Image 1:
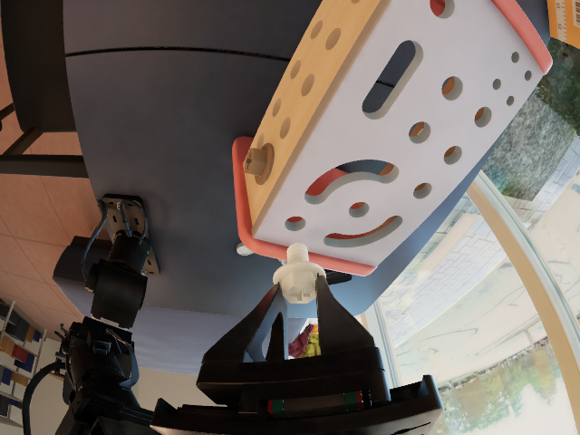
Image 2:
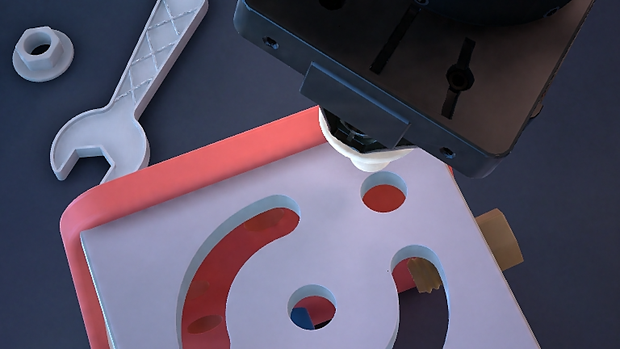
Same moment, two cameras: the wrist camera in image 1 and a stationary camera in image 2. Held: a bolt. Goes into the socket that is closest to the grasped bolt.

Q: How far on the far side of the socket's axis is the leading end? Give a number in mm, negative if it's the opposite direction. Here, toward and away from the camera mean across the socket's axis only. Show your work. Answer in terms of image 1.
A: Image 1: leading end at (297, 248), socket at (295, 224)
Image 2: leading end at (370, 156), socket at (383, 191)
Let g be the gap along the axis, d the offset away from image 1's camera, and s the offset to the right in image 1
s ≈ -0.4 mm
In image 1 it looks 16.7 mm out along the axis: 0.73 g + 0.68 d = 16.7
In image 2 it looks -3.5 mm across the axis (right is positive): -0.76 d - 0.65 s = -3.5
Solving: g = 18.3 mm, d = 4.9 mm
=> 4.9
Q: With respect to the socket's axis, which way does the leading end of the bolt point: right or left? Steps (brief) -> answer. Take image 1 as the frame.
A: Leading end at (297, 248)
30 mm back along its center line: (300, 283)
If it were straight, that would be at (302, 285)
The difference has a component of 1.3 px left
At about 1.62 px/mm, that's 1.3 / 1.62 = 0.8 mm
Its rear end leans asin(0.8 / 30) = 2° that way, so its leading end points right
=> right
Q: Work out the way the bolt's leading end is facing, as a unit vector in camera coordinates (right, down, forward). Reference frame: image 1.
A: [-0.04, -0.65, 0.76]
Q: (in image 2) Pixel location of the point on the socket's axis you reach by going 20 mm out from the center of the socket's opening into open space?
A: (381, 161)
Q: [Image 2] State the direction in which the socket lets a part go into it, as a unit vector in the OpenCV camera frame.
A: [0.09, 0.48, 0.87]
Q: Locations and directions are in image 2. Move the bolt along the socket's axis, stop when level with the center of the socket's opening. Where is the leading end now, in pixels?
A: (372, 183)
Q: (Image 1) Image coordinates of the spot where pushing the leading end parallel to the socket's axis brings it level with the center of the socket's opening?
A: (295, 228)
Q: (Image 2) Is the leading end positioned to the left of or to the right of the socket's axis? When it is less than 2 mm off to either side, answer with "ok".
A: left
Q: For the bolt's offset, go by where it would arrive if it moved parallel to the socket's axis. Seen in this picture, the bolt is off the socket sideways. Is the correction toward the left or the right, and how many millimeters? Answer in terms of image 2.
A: Toward the right, 3.4 mm
